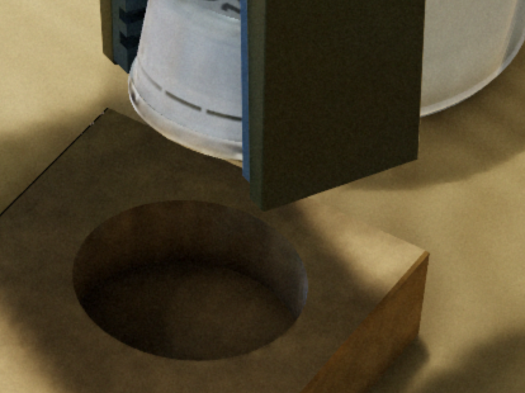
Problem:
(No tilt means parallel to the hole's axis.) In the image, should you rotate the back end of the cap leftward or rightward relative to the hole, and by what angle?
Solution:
Leftward, 3°
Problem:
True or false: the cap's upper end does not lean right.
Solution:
false
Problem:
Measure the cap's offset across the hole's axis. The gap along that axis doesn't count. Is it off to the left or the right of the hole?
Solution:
right
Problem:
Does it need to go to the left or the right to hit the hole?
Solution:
left
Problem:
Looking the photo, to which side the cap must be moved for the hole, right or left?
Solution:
Left
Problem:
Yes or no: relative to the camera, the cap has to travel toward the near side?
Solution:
Yes
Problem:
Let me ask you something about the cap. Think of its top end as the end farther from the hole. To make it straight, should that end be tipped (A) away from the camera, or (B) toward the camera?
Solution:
B
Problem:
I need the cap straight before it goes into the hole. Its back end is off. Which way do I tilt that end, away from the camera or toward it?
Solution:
Toward the camera.
